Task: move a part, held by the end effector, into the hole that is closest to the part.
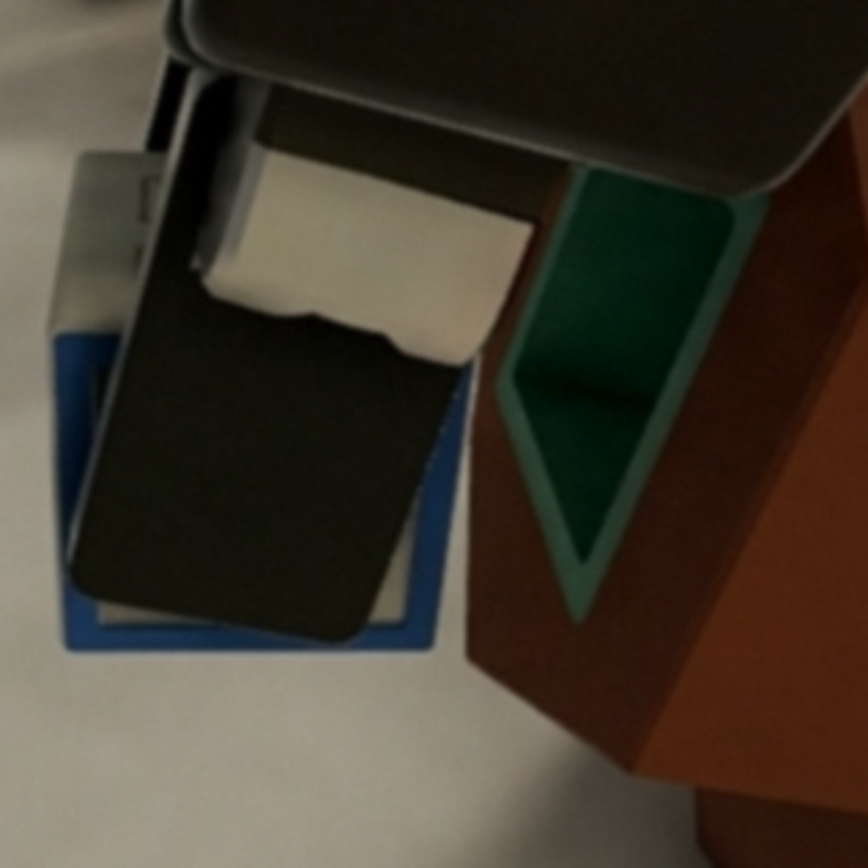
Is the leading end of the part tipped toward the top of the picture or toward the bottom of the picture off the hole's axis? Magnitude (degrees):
up, 11°
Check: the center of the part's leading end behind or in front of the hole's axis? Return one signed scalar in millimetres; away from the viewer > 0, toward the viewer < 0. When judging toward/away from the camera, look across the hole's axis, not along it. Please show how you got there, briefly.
Leading end at (433, 396), hole at (605, 310)
Gap along the axis ≈ 12.0 mm
Pushed straight in, it lands at (567, 424)
Its miss has a component of 12.2 px away from the viewer
Scale that way ≈ 4.34 px/mm
Offset = 12.2 / 4.34 = 2.8 mm
Answer: 2.8
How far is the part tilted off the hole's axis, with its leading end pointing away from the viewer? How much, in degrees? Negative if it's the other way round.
-4
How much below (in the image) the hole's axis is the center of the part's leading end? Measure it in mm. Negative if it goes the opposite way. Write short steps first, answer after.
Leading end at (433, 396), hole at (605, 310)
Gap along the axis ≈ 12.0 mm
Pushed straight in, it lands at (567, 424)
Its miss has a component of 118.9 px toward the bottom of the picture
Scale that way ≈ 11.99 px/mm
Offset = 118.9 / 11.99 = 9.9 mm
Answer: 9.9
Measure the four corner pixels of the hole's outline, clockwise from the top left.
(625, 74), (739, 217), (582, 572), (510, 375)
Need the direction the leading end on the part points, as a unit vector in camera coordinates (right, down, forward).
[1.00, 0.01, 0.09]
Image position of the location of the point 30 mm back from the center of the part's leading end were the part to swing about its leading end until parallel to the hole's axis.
(75, 324)
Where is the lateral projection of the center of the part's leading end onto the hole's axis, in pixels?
(467, 280)
